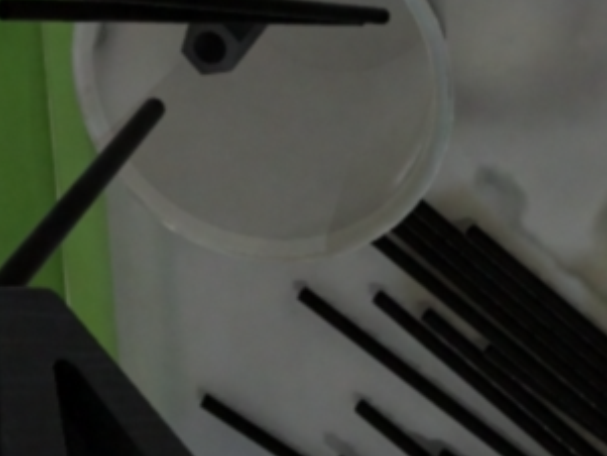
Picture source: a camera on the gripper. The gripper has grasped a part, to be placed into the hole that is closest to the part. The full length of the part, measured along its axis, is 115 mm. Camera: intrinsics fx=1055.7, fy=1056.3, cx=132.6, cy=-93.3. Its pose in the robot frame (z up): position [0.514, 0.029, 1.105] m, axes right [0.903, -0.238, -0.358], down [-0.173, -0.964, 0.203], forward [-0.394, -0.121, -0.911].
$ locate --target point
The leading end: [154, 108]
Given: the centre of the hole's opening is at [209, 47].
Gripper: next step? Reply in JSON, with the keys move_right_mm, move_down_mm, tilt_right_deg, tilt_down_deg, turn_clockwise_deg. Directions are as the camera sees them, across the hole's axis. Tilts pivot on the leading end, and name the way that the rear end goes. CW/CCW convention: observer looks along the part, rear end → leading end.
{"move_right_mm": 0.0, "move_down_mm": 0.1, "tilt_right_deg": -3, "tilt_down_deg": 2, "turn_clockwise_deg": 0}

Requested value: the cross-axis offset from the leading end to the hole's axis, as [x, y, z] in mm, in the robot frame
[0.0, -0.1, 0.0]

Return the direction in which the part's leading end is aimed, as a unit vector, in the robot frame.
[-0.06, -0.03, -1.00]

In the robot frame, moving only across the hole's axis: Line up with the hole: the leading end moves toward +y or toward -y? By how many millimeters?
-y, 0.1 mm

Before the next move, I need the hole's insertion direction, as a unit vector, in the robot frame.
[0.00, 0.00, -1.00]

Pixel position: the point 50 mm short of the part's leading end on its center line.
[52, 230]

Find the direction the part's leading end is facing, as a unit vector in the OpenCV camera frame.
[0.31, -0.17, 0.94]

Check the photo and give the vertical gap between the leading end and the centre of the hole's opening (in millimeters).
35.1 mm

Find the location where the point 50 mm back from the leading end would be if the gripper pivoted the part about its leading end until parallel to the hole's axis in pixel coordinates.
[35, 240]

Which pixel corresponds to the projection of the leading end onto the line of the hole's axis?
[154, 108]

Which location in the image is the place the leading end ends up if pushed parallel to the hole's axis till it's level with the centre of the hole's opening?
[209, 47]

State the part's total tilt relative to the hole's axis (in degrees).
4°
